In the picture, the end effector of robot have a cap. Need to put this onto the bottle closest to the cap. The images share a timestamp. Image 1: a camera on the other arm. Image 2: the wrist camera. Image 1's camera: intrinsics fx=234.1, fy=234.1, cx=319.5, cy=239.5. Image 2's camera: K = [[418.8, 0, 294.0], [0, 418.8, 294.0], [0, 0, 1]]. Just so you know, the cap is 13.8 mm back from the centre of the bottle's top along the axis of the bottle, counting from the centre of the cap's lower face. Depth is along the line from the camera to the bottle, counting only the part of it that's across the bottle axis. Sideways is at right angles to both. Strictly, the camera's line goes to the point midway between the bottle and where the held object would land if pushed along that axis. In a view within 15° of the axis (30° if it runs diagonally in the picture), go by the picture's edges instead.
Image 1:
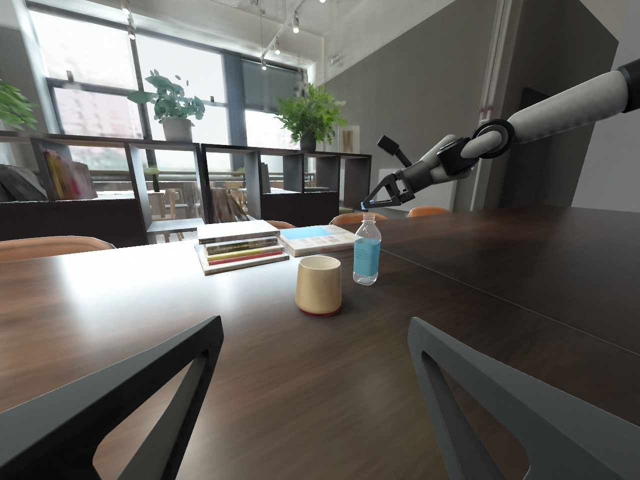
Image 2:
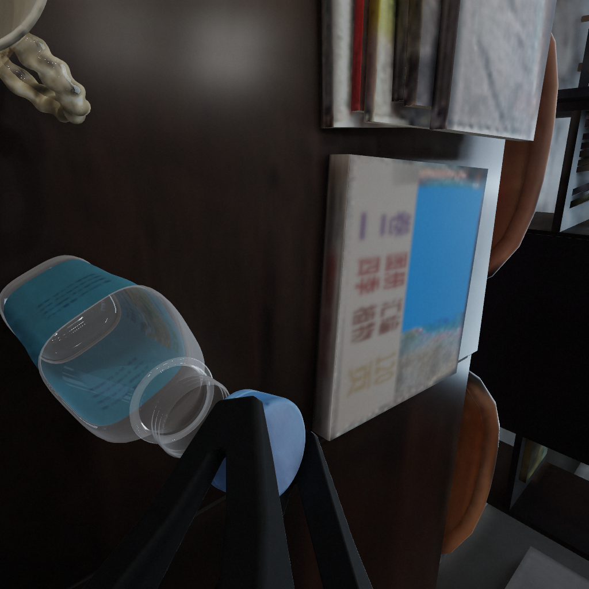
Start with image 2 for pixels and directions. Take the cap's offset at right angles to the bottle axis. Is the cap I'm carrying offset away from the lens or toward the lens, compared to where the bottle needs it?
It's offset away from the lens.

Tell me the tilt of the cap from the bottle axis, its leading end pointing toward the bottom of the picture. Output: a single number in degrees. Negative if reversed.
12.9

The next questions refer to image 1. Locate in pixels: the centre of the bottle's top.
(369, 214)

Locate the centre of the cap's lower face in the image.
(368, 208)

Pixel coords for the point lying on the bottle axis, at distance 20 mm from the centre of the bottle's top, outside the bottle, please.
(369, 205)

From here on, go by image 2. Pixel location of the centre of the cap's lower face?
(238, 438)

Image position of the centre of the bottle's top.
(199, 420)

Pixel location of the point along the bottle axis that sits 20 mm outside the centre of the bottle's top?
(234, 449)

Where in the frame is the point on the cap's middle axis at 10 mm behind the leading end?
(261, 446)

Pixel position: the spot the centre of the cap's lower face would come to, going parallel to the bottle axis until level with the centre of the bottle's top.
(214, 419)

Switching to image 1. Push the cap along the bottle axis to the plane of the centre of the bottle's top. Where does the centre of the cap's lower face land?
(368, 214)
